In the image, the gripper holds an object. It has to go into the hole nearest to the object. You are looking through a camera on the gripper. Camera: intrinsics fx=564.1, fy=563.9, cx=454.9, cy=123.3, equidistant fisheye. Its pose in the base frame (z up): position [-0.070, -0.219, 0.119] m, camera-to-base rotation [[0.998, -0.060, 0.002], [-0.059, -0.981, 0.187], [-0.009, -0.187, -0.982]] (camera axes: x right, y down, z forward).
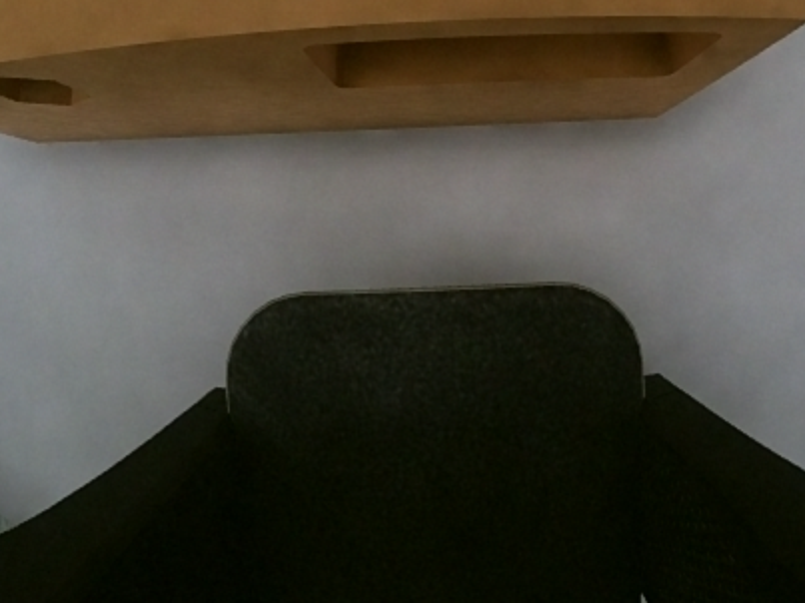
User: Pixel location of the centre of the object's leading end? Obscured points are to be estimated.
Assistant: (429, 285)

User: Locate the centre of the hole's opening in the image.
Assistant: (514, 61)

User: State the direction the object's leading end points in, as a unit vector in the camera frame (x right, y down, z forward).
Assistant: [-0.05, -0.96, 0.26]

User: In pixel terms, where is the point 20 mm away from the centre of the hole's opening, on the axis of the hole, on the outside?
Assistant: (523, 211)

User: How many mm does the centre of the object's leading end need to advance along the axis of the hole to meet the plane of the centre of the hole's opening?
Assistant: 29.3 mm

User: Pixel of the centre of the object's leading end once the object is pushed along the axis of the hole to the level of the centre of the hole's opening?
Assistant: (422, 68)

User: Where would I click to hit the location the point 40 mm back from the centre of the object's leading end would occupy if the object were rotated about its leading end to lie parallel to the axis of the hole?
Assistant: (443, 550)

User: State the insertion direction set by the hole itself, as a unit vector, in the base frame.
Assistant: [0.02, 1.00, 0.00]

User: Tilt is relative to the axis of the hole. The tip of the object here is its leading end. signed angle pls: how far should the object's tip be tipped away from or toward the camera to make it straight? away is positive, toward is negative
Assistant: -4°

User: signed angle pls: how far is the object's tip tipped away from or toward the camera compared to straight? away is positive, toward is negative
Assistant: +4°

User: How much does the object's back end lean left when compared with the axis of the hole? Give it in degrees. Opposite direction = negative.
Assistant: -1

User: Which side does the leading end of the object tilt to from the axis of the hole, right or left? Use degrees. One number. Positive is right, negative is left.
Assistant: -1

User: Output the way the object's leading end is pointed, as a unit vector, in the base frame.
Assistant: [0.01, 1.00, -0.07]

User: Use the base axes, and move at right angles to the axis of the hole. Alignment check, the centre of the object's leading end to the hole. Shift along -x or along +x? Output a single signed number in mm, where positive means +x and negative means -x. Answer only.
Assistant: 12.5

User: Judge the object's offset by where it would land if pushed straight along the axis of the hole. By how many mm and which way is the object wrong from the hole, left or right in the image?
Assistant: 12.5 mm left

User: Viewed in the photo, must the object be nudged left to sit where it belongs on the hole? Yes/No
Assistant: No

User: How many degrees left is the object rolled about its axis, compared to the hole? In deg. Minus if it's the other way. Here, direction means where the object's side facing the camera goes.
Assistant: -2

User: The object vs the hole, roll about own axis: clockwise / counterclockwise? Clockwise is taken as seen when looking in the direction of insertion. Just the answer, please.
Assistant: Clockwise

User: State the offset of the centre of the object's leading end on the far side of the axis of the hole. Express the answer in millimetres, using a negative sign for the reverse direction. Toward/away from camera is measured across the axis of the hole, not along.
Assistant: 1.3

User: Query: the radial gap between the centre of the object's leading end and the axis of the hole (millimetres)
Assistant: 12.6 mm
